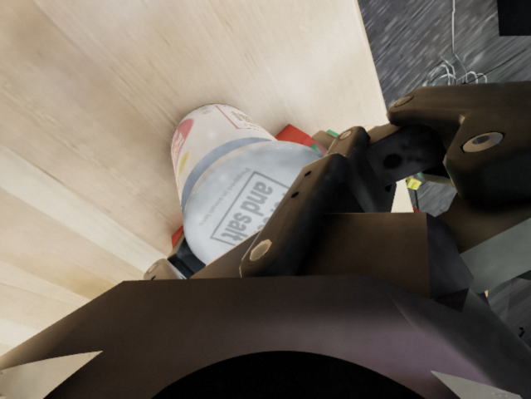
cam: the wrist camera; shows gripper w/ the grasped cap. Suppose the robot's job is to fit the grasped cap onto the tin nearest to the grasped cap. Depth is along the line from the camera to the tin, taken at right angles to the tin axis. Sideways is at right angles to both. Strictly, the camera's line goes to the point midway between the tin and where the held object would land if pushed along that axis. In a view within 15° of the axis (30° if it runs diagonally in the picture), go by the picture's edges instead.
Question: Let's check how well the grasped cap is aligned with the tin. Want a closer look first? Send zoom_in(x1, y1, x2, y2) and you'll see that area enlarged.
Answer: zoom_in(160, 80, 430, 350)
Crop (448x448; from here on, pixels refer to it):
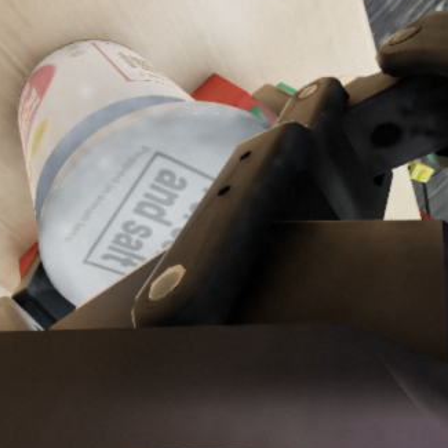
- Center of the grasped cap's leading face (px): (180, 225)
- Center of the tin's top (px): (145, 199)
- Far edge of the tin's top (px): (188, 263)
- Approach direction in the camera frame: [-0.35, -0.49, 0.80]
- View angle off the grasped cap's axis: 39°
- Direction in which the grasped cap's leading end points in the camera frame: [-0.18, -0.55, 0.81]
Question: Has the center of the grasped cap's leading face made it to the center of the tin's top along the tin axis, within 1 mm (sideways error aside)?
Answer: No
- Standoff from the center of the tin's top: 27.1 mm
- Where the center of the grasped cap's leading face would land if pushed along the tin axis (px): (152, 183)
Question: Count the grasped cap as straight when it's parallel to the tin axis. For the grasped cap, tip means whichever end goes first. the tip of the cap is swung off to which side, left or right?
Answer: right
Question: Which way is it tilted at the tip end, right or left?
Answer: right
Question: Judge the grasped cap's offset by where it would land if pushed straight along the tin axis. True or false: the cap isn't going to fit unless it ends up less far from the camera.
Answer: False
